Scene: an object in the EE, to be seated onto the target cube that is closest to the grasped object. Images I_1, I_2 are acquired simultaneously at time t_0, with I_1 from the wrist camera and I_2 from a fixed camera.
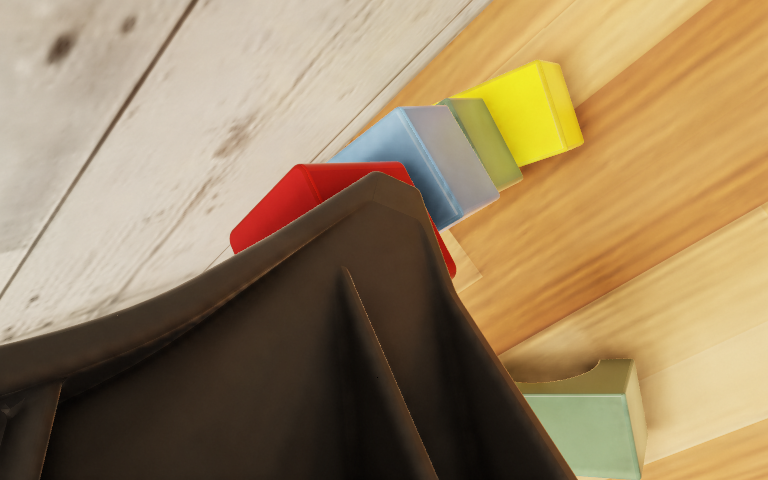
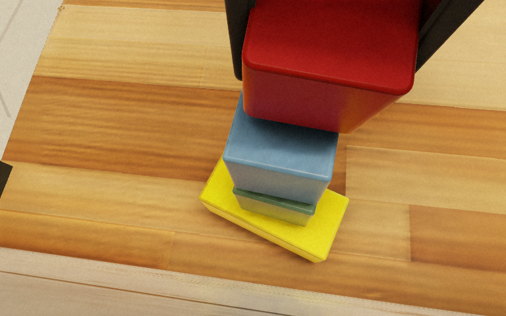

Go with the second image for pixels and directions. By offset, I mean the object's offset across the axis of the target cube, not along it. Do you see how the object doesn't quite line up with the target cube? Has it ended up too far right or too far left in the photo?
It's ended up too far right.
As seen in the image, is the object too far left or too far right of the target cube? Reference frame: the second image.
Too far right
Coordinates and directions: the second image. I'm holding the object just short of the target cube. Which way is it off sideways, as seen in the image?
Right.
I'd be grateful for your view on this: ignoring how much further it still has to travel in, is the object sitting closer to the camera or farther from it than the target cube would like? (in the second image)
farther
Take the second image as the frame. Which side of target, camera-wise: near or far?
Far.
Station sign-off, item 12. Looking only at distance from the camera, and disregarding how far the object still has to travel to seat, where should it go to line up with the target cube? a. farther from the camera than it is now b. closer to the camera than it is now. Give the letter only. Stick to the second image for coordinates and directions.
b
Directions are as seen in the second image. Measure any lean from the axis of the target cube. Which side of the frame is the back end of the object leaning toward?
Right
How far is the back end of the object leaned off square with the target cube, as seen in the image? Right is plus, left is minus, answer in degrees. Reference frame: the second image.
7°
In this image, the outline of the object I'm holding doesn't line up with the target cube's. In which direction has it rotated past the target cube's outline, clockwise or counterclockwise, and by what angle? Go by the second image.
Counterclockwise, 2°.
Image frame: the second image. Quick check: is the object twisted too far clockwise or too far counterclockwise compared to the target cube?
counterclockwise
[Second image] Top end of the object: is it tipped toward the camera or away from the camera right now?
toward
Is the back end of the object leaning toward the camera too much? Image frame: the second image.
Yes
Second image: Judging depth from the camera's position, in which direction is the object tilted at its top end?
Toward the camera's position
